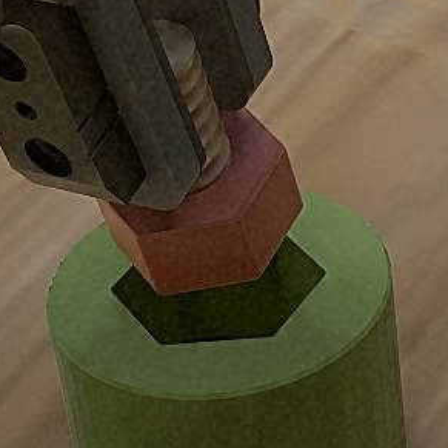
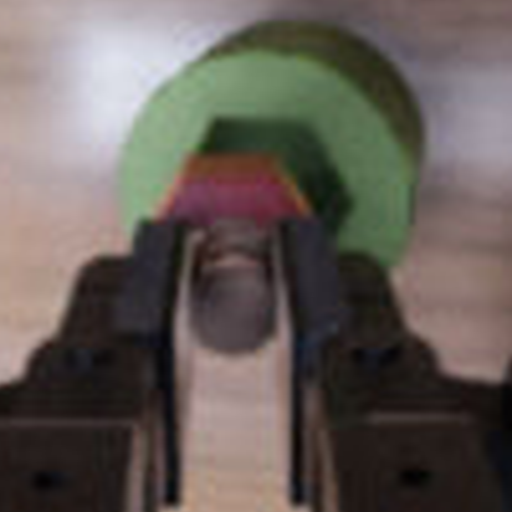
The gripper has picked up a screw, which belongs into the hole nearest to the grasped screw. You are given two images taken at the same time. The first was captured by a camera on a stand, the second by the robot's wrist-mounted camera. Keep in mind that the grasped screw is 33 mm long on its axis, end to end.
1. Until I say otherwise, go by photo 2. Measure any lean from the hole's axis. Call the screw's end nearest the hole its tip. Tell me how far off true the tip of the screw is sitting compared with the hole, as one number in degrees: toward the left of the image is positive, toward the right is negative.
12.9°
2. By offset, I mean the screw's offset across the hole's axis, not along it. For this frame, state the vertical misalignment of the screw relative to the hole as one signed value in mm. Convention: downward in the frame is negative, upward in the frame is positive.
-2.5 mm
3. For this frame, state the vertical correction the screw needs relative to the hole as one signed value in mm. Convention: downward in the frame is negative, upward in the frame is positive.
+2.5 mm
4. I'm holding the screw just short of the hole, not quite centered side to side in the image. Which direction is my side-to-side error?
Leftward.
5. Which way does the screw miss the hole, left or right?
left
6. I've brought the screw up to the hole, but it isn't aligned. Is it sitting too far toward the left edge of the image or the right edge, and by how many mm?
The left edge, 3.1 mm
